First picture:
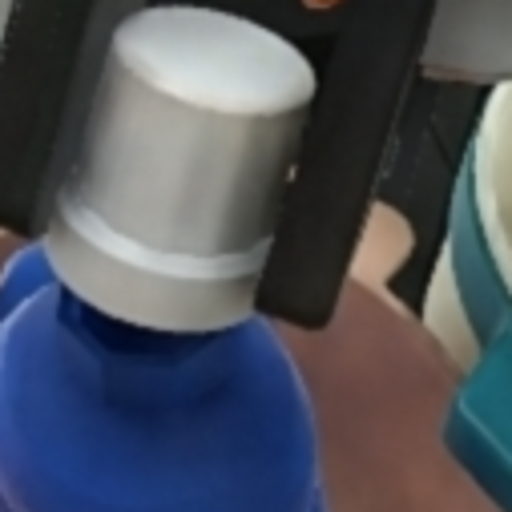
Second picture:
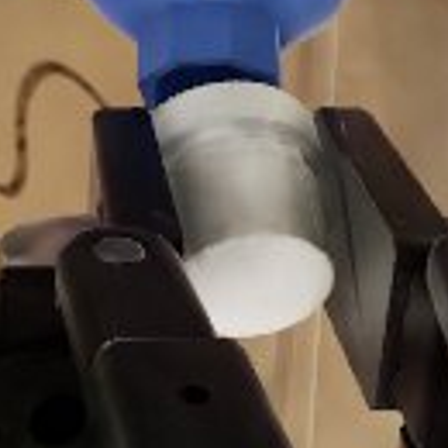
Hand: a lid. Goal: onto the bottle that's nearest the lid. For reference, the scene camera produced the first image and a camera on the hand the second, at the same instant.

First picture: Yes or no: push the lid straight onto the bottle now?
No. Swing the lid's rear end 13 degrees left and 16 degrees to the near side, pivoting on its leading end. Shift the lid 1.5 mm left and 0.8 mm to the far side. Then push it straight on.

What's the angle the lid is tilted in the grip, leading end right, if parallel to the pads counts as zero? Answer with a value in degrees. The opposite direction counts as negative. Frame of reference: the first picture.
-2
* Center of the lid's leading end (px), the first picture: (160, 255)
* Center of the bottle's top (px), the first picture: (146, 292)
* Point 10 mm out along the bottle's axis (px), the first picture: (146, 235)
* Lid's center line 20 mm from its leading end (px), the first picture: (207, 87)
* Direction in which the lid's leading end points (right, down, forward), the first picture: [-0.27, 0.79, 0.55]
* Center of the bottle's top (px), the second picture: (209, 93)
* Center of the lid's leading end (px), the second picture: (221, 147)
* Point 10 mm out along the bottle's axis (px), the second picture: (208, 161)
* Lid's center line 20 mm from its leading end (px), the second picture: (247, 268)
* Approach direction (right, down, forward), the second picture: [0.08, -0.88, 0.46]
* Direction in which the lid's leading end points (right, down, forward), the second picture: [-0.04, -0.68, 0.73]
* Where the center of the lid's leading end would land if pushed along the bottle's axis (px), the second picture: (221, 94)
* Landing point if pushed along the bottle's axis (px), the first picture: (160, 298)

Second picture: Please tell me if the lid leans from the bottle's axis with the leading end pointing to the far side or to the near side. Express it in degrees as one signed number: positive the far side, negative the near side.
+18

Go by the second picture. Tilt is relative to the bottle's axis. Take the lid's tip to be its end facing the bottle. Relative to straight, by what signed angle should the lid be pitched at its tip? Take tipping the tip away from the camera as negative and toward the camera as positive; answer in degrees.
+18°
